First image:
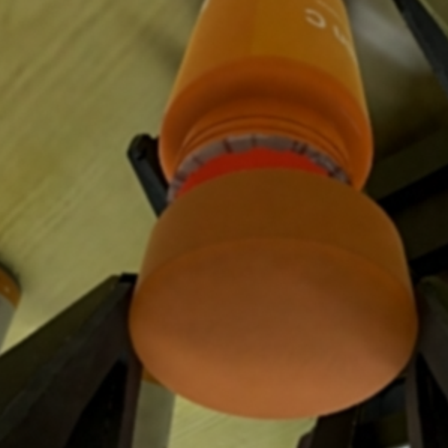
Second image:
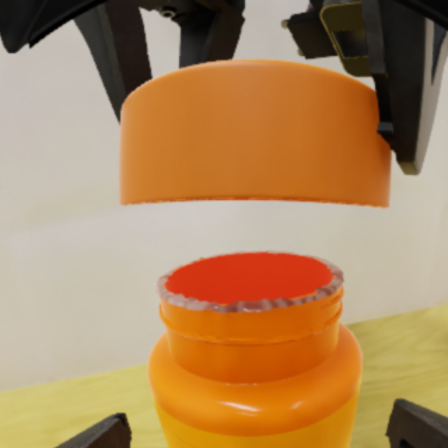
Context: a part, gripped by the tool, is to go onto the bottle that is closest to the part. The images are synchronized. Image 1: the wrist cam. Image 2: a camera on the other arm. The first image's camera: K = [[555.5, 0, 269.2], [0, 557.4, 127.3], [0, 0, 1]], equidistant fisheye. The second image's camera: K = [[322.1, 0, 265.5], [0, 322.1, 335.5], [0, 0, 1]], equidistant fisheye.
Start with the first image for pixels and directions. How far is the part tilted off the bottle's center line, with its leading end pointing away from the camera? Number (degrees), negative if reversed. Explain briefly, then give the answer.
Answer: Leading end at (274, 274)
10 mm back along its center line: (273, 313)
If it were straight, that would be at (273, 316)
The difference has a component of 3.0 px closer to the camera
At about 3.2 px/mm, that's 3.0 / 3.2 = 0.9 mm
Its rear end leans asin(0.9 / 10) = 5° that way, so its leading end points farther from the camera
So: 5

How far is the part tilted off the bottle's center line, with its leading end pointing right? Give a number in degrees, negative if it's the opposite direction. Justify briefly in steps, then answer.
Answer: Leading end at (274, 274)
10 mm back along its center line: (273, 313)
If it were straight, that would be at (273, 316)
The difference has a component of 0.3 px right
At about 5.55 px/mm, that's 0.3 / 5.55 = 0.1 mm
Its rear end leans asin(0.1 / 10) = 1° that way, so its leading end points left
So: -1

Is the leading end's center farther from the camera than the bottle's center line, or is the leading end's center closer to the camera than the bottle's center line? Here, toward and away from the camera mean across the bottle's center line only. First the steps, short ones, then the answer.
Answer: The first image: leading end at (274, 274), bottle at (262, 213)
The second image: leading end at (254, 199), bottle at (250, 270)
Let g be the gap along the axis, d the offset away from the first image's camera, and s the offset to the right in the first image
s ≈ 3.1 mm
In the first image it looks 11.7 mm out along the axis: 0.69 g + 0.72 d - 0.01 s = 11.7
In the second image it looks 13.7 mm out along the axis: 0.96 g - 0.22 d - 0.17 s = 13.7
Solving: g = 15.2 mm, d = 1.7 mm
So: farther

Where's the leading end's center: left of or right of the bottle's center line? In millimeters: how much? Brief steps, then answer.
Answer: Leading end at (274, 274), bottle at (262, 213)
Gap along the axis ≈ 15.3 mm
Pushed straight on, it lands at (276, 219)
Its miss has a component of 14.9 px right
Scale that way ≈ 4.72 px/mm
Offset = 14.9 / 4.72 = 3.2 mm
So: right, 3.2 mm
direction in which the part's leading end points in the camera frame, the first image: [0.02, -0.49, 0.87]
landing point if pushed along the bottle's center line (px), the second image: (257, 274)

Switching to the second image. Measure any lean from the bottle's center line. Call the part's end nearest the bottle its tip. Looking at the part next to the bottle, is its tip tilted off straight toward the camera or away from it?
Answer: Its tip is tilted off toward the camera.

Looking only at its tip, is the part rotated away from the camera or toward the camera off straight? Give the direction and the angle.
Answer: Toward the camera, 4°

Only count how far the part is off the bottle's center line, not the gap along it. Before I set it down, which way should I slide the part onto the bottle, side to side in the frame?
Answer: Left

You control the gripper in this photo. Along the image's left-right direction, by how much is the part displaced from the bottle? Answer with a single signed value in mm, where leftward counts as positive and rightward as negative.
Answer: -1.6 mm
